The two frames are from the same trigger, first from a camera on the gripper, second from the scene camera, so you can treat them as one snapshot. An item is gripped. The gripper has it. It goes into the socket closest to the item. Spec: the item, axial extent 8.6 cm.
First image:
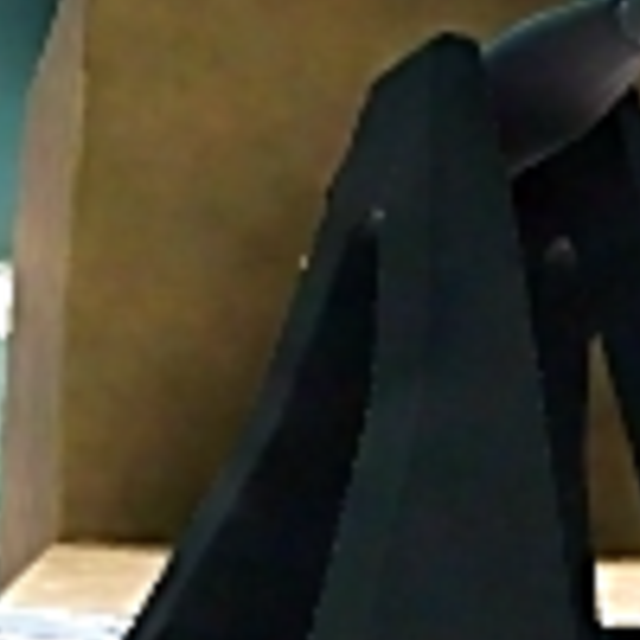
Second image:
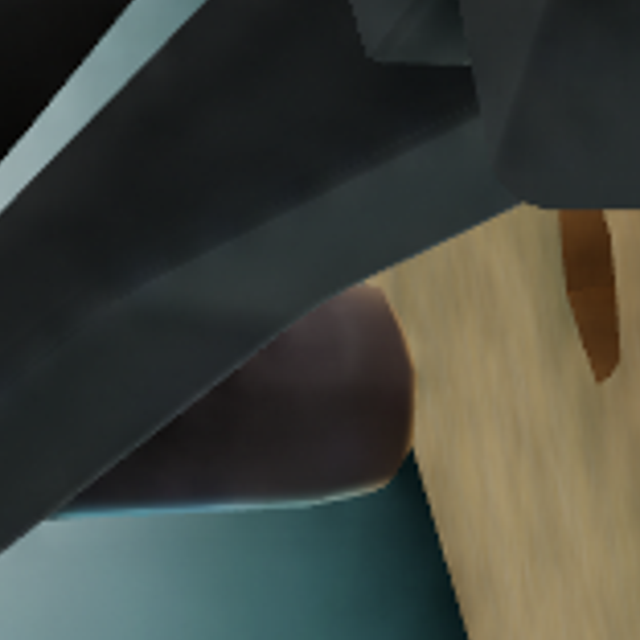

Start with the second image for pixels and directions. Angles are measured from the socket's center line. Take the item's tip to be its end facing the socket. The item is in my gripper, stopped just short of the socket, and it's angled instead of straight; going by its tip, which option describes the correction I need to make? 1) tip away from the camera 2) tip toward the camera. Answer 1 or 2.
2
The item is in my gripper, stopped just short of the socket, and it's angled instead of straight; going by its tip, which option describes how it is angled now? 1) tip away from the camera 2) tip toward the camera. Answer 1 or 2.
1
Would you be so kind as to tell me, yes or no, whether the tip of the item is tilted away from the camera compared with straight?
Yes
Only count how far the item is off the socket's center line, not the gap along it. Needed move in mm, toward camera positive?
4.5 mm
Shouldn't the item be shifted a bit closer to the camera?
Yes
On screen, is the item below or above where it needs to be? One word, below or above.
below
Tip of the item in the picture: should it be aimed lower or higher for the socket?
higher
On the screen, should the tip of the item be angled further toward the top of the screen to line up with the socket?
Yes
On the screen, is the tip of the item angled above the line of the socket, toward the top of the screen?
No
